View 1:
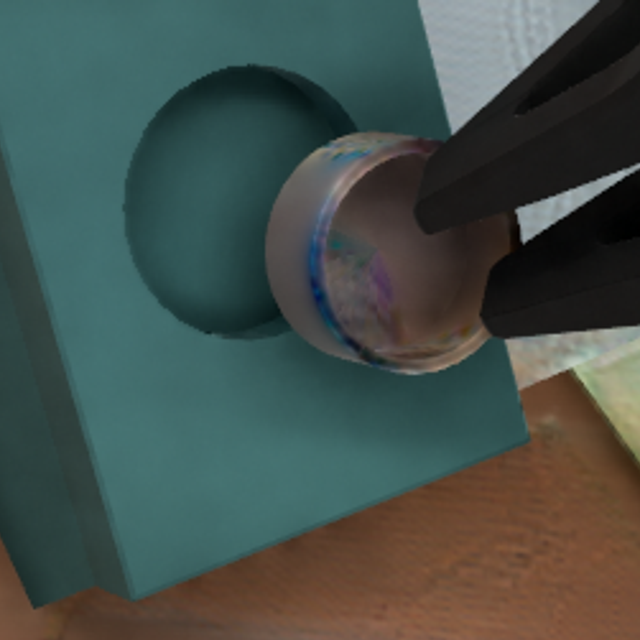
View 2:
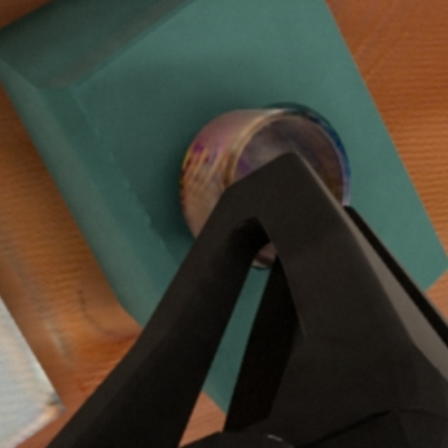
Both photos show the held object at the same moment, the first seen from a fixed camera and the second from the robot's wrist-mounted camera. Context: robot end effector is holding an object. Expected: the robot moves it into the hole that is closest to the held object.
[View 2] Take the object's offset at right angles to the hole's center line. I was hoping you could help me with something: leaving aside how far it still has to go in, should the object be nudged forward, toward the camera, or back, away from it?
back
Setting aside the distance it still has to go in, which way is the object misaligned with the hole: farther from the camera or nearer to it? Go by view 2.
Nearer
